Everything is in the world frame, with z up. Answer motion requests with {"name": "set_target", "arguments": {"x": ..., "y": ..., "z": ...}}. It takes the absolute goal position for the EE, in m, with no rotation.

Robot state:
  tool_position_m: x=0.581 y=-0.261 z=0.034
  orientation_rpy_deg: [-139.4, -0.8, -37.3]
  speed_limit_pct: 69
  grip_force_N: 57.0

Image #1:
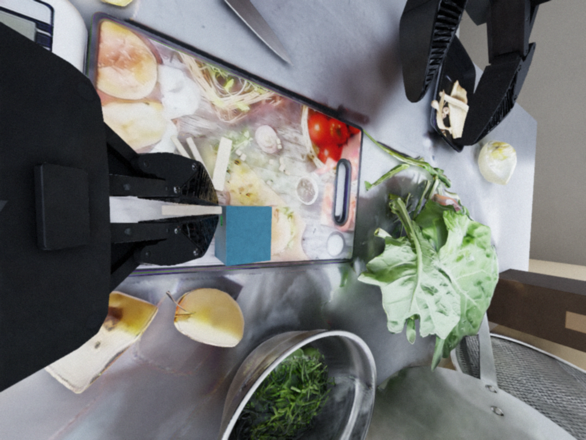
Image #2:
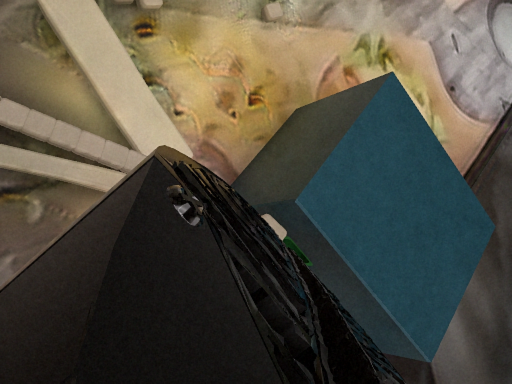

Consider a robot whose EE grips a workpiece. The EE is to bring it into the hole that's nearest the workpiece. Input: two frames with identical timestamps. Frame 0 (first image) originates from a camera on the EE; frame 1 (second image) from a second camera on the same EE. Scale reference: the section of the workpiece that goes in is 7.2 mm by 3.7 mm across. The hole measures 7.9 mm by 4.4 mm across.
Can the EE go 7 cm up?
{"name": "set_target", "arguments": {"x": 0.581, "y": -0.261, "z": 0.104}}
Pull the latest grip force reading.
57.0 N
